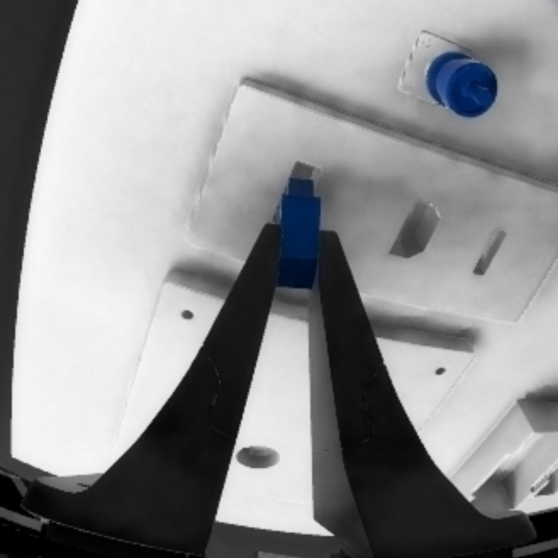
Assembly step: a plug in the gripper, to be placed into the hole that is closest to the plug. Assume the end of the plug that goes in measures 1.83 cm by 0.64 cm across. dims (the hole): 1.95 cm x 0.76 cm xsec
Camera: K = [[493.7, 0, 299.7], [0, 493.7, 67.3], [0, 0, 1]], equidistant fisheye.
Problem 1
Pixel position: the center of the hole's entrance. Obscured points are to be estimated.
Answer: [296, 196]
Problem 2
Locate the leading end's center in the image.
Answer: [297, 207]
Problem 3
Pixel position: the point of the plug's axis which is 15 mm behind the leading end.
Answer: [296, 242]
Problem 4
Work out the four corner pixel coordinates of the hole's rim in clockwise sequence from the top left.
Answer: [296, 161], [322, 169], [296, 229], [271, 222]
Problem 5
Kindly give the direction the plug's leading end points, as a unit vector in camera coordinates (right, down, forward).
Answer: [0.01, -0.34, 0.94]
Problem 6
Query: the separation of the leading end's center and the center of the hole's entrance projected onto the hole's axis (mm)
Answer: 2 mm
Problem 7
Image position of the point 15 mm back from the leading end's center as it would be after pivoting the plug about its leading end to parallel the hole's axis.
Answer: [300, 234]
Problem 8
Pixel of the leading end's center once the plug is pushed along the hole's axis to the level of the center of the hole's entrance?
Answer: [297, 203]
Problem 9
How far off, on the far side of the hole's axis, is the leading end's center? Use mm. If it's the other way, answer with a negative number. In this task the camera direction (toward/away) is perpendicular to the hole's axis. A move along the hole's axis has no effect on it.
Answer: 2
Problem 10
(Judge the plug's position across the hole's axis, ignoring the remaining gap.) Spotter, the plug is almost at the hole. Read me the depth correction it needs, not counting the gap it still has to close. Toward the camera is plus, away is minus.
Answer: +2 mm
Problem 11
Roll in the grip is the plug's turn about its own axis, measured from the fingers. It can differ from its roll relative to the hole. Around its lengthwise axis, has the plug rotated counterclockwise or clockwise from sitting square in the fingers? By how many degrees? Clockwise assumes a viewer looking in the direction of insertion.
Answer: counterclockwise, 2°
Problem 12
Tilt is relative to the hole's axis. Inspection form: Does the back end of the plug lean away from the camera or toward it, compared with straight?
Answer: The back end leans 9° away from the camera.
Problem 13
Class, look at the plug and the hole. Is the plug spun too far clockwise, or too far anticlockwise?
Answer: anticlockwise
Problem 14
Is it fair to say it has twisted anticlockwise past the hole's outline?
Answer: Yes
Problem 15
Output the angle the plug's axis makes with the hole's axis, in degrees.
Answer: 10°
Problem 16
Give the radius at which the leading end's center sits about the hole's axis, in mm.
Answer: 2 mm
